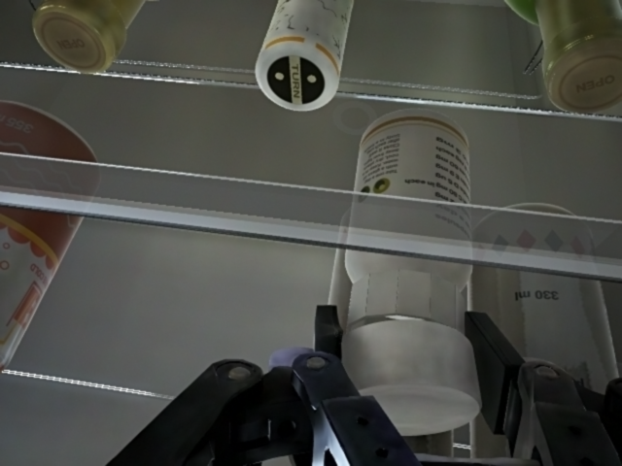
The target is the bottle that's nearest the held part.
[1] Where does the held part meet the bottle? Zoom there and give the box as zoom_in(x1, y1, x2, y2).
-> zoom_in(280, 210, 530, 460)
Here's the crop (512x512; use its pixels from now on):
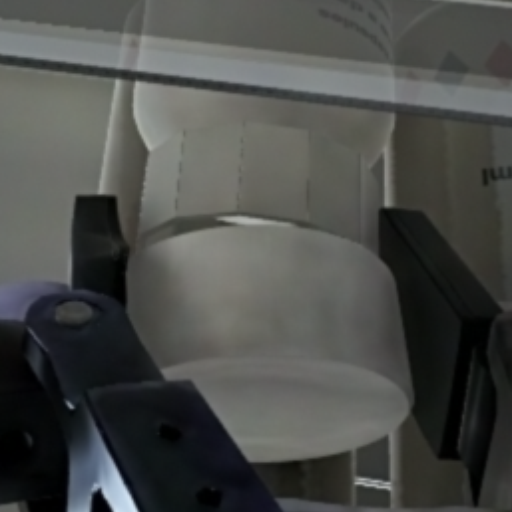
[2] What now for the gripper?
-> Tilt the held part's back end 8° to the left and 6° further from the camera, pivoting on its leading end. Then guide it straight on.
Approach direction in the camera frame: [0.16, -0.83, 0.54]
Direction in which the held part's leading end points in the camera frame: [0.04, -0.76, 0.65]
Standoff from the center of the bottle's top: 5.0 mm
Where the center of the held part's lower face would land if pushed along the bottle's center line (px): (249, 265)
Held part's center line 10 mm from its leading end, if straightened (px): (243, 359)
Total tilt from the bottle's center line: 10°
